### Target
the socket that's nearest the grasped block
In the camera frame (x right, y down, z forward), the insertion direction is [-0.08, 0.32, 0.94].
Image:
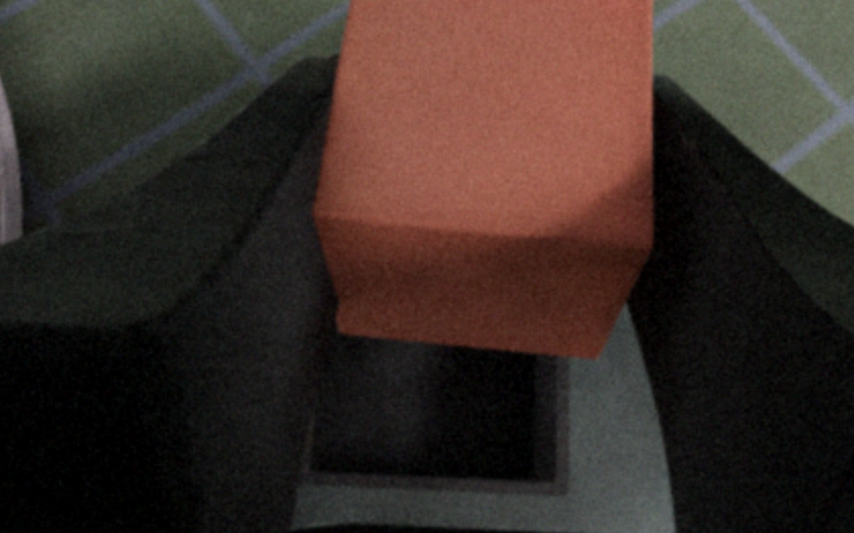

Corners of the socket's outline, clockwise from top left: x=320, y=225, x=557, y=239, x=556, y=482, x=298, y=470
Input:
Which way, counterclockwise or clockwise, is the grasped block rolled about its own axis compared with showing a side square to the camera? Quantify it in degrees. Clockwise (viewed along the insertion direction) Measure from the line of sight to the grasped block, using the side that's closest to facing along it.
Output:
Counterclockwise, 1°
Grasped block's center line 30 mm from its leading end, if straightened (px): x=506, y=153
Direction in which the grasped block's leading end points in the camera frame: [-0.03, 0.47, 0.88]
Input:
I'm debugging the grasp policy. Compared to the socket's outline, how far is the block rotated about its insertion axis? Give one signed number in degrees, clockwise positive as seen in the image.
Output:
4°
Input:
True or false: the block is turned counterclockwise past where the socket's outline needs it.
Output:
False
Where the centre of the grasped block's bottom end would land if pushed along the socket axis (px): x=473, y=248
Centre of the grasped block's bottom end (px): x=479, y=232
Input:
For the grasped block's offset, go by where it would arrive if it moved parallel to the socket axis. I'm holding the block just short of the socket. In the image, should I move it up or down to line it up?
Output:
down
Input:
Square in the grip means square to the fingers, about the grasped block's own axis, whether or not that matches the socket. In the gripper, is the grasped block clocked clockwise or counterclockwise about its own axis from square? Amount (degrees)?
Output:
Clockwise, 2°
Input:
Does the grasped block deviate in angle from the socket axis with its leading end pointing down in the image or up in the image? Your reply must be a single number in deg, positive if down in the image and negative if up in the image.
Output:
+9
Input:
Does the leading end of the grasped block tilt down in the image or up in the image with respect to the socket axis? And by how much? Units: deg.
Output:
Down, 9°
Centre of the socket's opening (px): x=434, y=349
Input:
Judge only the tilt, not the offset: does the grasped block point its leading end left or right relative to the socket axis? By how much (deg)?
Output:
Right, 3°
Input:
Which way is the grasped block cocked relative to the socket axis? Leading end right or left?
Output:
Right
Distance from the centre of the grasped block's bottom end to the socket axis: 16.5 mm
